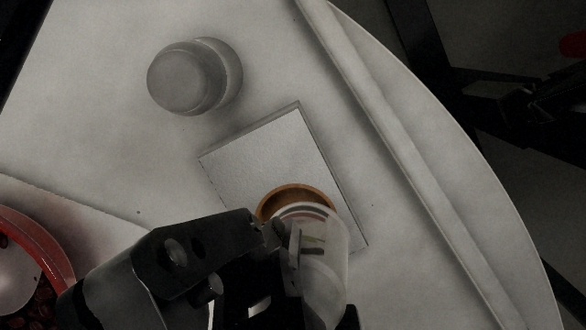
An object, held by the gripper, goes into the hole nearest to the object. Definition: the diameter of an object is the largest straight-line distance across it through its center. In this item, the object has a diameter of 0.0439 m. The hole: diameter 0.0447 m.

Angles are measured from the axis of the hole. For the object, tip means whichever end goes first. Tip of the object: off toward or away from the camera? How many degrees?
Toward, 3°

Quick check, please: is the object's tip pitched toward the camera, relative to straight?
Yes

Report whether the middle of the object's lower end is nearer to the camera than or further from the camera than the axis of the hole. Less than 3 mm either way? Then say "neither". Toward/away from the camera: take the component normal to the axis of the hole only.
nearer

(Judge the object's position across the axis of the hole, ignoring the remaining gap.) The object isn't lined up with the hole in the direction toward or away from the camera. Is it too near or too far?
Too near

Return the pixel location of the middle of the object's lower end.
(306, 241)

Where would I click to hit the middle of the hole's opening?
(296, 224)

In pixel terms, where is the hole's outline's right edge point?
(334, 225)

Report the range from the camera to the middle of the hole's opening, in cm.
26.2 cm

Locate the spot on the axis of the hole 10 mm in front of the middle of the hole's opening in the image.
(295, 230)

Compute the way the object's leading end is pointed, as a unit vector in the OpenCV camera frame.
[0.11, -0.29, 0.95]

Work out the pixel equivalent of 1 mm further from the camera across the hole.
1.6

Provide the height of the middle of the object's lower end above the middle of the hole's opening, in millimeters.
35.0

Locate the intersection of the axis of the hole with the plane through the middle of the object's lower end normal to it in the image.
(294, 250)

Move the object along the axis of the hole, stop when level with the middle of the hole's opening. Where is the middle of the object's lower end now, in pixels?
(306, 216)
